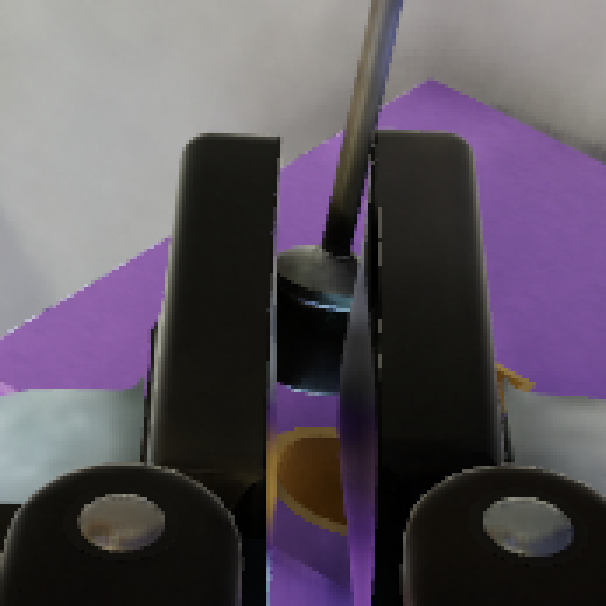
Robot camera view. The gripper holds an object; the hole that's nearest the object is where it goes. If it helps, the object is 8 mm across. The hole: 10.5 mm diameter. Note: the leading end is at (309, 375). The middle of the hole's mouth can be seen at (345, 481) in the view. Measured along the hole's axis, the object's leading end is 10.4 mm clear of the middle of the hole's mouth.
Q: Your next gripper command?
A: Tilt the object's back end 6.1° right and 8.2° closer to the camera, pivoting on its leading end. Shift the object 0.005 m right and 0.004 m farther from the camera. Then guide it straight in.
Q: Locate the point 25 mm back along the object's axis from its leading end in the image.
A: (381, 29)
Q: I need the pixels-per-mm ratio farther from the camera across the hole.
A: 7.9
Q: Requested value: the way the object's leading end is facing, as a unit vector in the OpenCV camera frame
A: [-0.16, 0.92, 0.36]
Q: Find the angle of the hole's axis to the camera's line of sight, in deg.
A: 55.3°
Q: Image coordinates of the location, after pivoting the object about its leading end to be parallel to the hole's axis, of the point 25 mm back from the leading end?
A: (414, 57)
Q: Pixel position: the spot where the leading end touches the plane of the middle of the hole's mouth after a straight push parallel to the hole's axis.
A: (271, 492)
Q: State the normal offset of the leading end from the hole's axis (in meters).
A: 0.006 m
